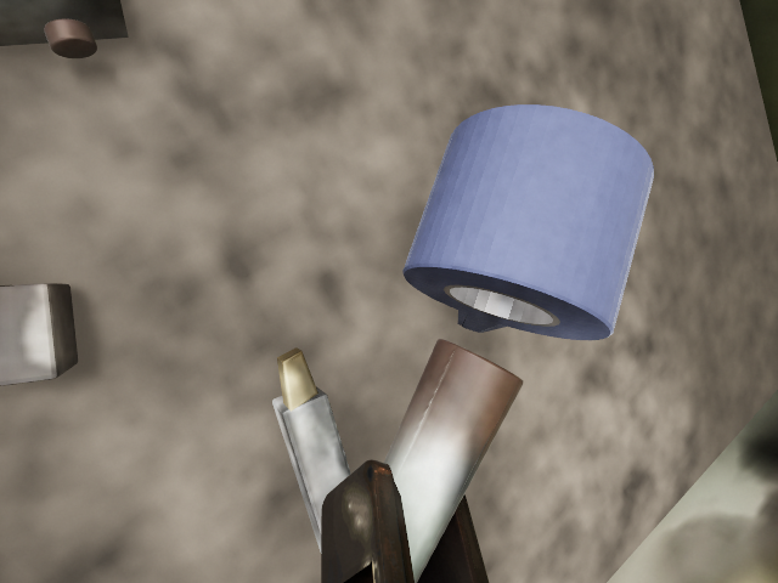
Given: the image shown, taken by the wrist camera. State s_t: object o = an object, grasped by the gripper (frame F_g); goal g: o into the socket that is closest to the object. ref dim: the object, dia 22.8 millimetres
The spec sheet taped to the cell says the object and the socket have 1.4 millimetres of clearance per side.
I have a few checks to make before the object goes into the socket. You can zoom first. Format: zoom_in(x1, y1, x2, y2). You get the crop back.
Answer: zoom_in(230, 163, 650, 583)
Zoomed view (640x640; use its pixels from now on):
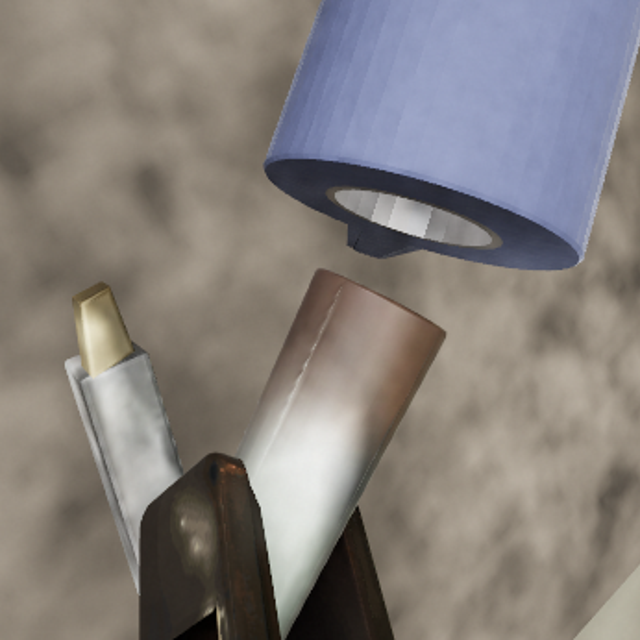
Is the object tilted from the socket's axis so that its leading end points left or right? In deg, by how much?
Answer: right, 8.6 degrees
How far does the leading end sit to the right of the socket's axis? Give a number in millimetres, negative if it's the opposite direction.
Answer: -0.7
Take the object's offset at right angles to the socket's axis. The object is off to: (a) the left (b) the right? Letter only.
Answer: a
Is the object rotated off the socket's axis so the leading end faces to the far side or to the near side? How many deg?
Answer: near side, 0.8 degrees
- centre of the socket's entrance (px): (410, 219)
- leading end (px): (380, 299)
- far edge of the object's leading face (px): (379, 303)
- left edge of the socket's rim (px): (333, 196)
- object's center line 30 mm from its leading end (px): (295, 473)
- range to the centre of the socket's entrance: 10.8 cm
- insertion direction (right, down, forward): [0.33, -0.93, 0.16]
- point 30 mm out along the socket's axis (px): (353, 401)
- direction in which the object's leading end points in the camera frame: [0.46, -0.88, 0.11]
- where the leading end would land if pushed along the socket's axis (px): (405, 219)
